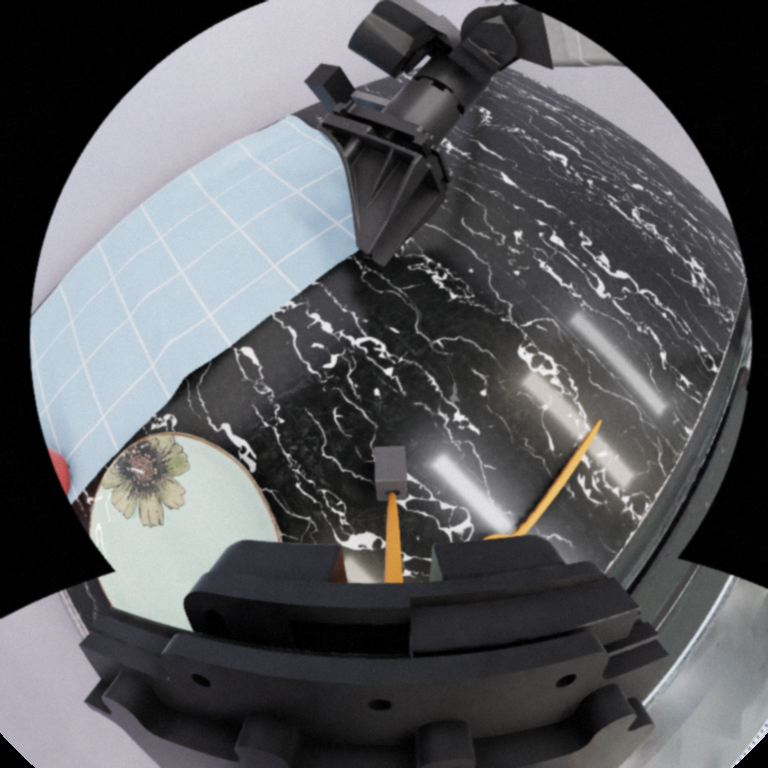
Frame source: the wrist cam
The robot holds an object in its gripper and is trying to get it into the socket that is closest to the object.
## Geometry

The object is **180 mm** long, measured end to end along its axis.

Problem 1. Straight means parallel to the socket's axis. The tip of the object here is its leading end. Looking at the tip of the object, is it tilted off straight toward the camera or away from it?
Away
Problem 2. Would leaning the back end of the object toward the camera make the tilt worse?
Yes
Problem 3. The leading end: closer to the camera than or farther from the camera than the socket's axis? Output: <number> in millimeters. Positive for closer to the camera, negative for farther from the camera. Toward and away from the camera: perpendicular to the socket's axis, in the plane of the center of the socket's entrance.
1.5
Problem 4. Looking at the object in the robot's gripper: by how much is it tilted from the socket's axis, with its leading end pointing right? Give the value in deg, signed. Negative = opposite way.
0.6
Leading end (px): [392, 493]
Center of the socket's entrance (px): [392, 493]
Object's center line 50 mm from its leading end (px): [393, 553]
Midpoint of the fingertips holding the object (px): [393, 631]
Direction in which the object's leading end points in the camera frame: [0.01, -0.42, 0.91]
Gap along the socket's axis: 0.9 mm
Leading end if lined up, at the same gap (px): [392, 494]
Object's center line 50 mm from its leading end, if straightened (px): [394, 568]
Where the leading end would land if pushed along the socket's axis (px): [392, 492]
